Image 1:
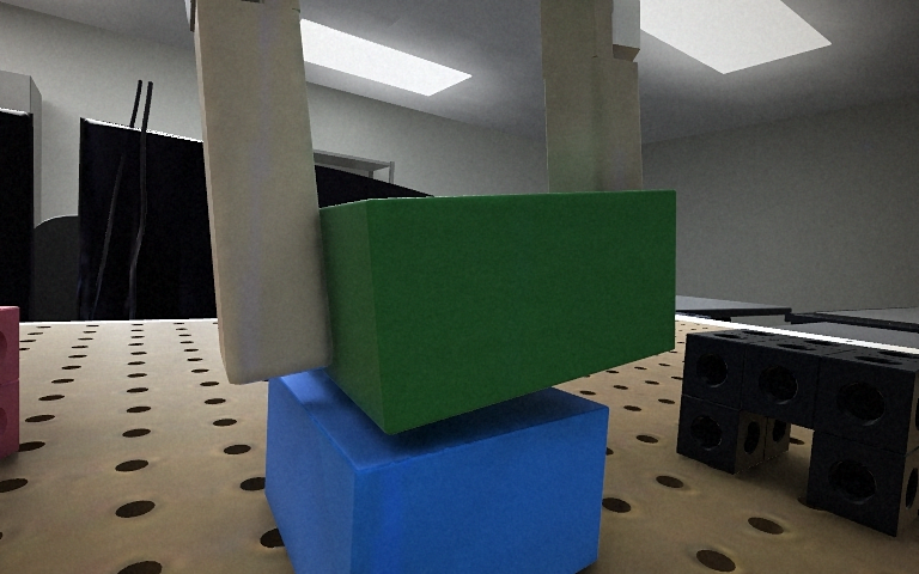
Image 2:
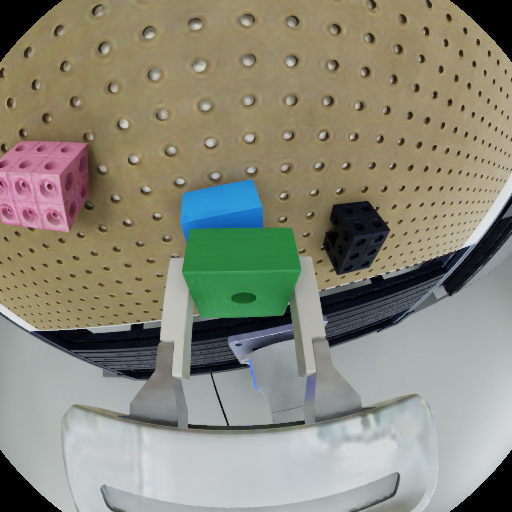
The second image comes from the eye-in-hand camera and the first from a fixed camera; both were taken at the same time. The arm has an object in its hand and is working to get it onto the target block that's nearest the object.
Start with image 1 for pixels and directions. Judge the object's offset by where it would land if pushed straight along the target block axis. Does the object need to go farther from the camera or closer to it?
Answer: Closer to the camera, by 1.9 mm.
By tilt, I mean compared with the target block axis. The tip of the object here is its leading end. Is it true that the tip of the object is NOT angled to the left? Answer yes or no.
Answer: yes
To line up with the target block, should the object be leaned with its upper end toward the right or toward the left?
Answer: Its upper end should be leaned toward the right.
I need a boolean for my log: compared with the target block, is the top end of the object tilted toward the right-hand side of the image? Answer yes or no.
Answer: no
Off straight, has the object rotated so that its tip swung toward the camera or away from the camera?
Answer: Away from the camera
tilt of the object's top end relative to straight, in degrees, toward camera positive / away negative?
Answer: +5°
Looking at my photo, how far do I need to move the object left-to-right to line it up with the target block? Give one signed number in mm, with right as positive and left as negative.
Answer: -10.1 mm
